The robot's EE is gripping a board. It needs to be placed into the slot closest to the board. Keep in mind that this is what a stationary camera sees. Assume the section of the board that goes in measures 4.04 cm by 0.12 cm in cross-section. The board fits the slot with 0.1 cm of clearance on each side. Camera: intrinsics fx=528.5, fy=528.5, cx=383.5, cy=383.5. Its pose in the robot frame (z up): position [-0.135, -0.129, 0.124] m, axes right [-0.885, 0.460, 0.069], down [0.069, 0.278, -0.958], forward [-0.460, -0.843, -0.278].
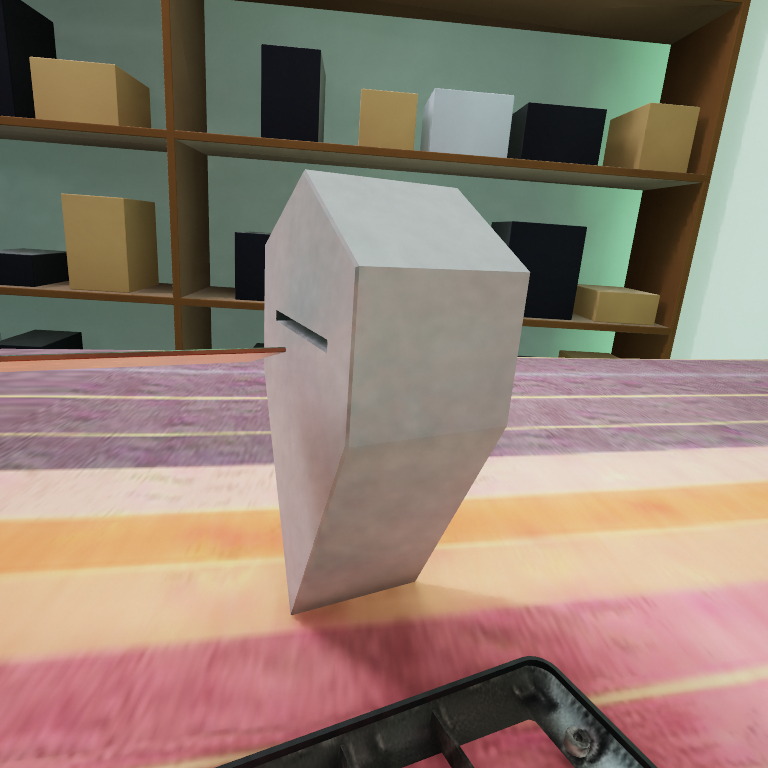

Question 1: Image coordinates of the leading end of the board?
(265, 355)
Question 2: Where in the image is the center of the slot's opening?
(298, 328)
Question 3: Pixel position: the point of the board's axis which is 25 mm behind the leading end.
(162, 359)
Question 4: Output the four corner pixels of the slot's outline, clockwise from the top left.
(276, 309), (327, 339), (327, 353), (276, 320)
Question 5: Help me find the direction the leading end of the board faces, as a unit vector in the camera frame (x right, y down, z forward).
[0.90, -0.06, 0.44]
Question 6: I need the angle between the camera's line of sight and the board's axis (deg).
76.5°
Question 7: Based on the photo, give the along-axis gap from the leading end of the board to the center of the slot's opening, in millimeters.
10.0 mm
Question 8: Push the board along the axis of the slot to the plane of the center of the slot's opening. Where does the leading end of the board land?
(302, 353)
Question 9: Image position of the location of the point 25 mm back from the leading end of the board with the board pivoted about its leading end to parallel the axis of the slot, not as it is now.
(162, 360)
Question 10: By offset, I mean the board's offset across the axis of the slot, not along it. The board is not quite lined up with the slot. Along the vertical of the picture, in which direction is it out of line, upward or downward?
Downward
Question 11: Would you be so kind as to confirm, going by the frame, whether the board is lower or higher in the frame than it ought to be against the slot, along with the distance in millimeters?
Lower, 6.7 mm
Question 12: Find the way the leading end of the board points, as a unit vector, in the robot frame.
[-1.00, 0.03, 0.00]
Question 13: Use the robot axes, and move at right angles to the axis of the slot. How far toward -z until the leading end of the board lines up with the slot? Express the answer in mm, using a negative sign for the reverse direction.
-6.1
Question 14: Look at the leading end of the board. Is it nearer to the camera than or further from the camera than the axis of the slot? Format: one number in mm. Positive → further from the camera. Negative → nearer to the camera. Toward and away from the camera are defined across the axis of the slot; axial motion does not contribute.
-2.0
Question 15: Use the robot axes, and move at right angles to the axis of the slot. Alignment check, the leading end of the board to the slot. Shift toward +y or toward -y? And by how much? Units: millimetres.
-y, 3.4 mm
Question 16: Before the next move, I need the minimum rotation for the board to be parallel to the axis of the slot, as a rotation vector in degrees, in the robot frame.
[0, 0, 2]
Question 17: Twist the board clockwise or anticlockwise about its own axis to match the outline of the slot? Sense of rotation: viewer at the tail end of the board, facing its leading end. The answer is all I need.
Clockwise
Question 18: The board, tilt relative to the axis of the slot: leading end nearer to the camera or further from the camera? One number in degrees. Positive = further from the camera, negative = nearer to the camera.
-1.5
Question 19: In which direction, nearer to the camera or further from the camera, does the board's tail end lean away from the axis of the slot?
Further
